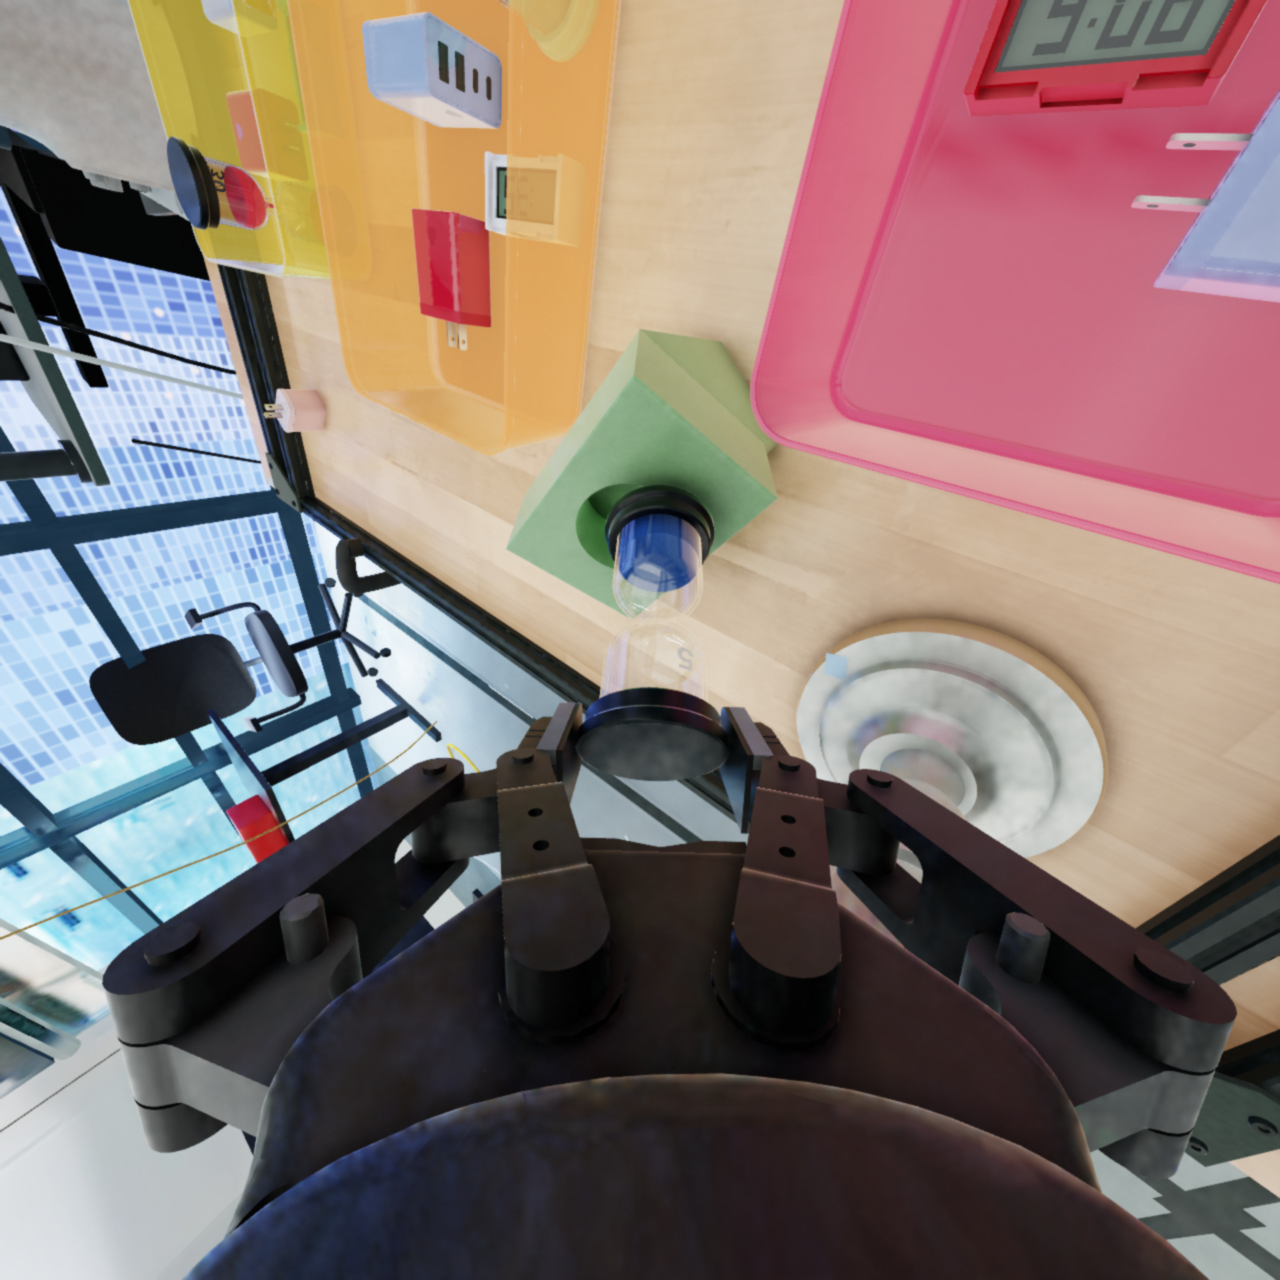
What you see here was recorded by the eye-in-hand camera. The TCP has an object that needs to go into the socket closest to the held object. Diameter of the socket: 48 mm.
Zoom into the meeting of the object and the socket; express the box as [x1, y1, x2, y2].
[450, 330, 990, 870]
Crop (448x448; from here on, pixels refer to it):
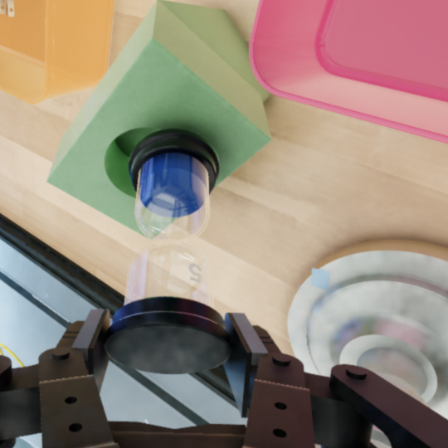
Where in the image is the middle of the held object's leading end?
[173, 165]
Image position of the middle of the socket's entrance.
[148, 166]
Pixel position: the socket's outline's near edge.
[149, 127]
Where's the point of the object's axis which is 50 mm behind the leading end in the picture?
[171, 241]
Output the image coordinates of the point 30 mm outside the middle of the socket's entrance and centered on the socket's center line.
[144, 204]
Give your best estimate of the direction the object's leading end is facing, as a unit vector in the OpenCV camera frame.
[0.05, -0.81, 0.59]
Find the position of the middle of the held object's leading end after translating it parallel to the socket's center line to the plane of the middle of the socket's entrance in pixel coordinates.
[174, 155]
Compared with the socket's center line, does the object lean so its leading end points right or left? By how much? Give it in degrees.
0°
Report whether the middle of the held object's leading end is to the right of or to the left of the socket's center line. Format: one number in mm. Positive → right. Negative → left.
13.4
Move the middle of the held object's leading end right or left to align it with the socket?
Left
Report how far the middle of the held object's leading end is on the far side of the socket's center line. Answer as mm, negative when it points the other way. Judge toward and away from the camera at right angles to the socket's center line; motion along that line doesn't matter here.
-8.2
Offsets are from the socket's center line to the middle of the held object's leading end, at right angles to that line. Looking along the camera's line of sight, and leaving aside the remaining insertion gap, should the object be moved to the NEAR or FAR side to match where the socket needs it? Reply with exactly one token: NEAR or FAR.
FAR
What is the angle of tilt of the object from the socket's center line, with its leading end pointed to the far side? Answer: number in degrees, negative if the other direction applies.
-4
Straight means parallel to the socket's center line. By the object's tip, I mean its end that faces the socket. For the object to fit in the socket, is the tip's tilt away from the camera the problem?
No
